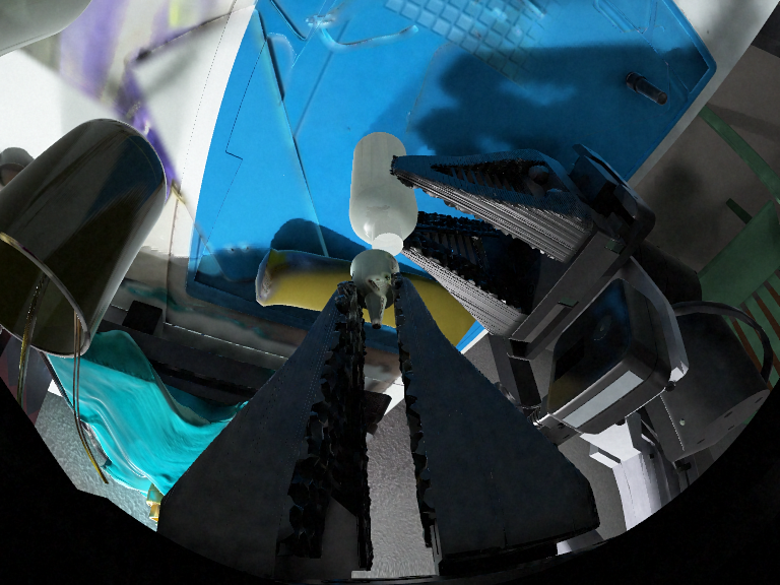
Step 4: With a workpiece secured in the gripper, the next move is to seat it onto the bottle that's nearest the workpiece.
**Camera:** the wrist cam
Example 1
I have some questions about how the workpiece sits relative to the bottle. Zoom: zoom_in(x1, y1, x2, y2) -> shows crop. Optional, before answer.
zoom_in(250, 190, 470, 410)
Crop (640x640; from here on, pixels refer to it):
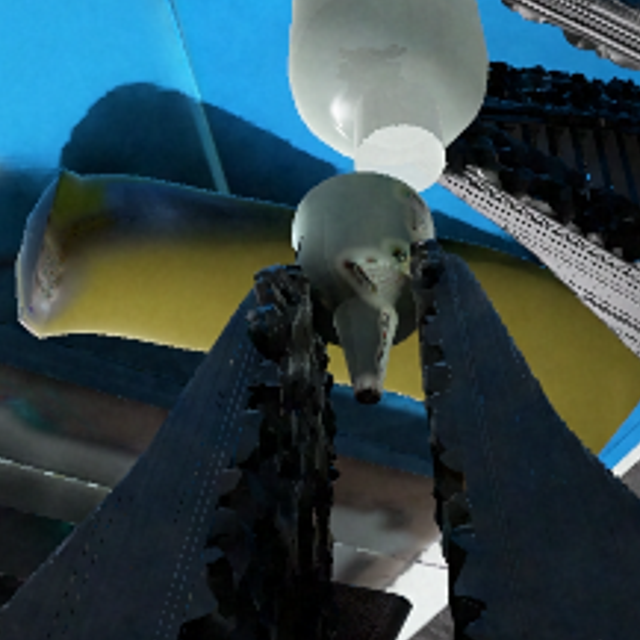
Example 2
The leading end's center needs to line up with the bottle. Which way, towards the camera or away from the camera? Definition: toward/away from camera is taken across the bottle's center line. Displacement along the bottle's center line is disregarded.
away
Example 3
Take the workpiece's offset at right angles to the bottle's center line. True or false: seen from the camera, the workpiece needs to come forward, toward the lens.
False
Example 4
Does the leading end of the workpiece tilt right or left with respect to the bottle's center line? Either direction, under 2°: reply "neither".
neither
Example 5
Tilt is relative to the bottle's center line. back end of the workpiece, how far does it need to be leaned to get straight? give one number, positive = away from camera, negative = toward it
+4°
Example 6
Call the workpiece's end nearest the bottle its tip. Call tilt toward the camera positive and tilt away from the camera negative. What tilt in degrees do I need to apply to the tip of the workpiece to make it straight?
+4°
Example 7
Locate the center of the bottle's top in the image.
(400, 161)
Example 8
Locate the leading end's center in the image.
(363, 227)
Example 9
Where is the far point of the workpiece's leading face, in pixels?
(367, 280)
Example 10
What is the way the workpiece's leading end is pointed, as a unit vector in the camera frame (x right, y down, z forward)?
[-0.04, -0.68, 0.73]
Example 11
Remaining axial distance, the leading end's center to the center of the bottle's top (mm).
15.2 mm
